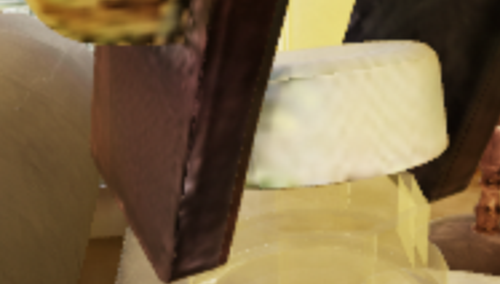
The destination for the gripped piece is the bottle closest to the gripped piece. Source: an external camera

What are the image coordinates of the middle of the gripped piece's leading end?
[311, 155]
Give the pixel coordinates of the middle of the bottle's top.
[318, 191]
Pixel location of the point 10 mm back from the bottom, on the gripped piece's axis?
[301, 64]
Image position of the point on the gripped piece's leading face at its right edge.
[446, 141]
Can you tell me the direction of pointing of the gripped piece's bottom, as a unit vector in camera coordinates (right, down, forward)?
[0.12, 0.98, 0.16]
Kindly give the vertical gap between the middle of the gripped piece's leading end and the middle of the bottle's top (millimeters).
3.6 mm
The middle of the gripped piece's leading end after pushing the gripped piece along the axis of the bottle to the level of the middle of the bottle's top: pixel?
[310, 186]
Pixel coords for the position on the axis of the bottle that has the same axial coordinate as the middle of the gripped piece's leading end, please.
[318, 160]
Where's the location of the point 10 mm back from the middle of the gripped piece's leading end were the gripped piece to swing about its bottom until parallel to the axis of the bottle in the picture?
[311, 66]
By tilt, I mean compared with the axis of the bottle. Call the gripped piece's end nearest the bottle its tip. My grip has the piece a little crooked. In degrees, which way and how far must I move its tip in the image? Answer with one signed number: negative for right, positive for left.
6°
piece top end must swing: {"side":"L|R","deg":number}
{"side":"R","deg":6}
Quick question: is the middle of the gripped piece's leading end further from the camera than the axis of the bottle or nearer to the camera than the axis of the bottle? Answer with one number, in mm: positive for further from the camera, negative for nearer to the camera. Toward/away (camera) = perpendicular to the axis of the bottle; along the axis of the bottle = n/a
1.5
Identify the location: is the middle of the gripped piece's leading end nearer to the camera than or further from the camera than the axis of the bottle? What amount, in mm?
further, 1.5 mm
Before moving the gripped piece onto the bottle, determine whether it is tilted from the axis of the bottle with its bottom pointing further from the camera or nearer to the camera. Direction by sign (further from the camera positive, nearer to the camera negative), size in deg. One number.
-9
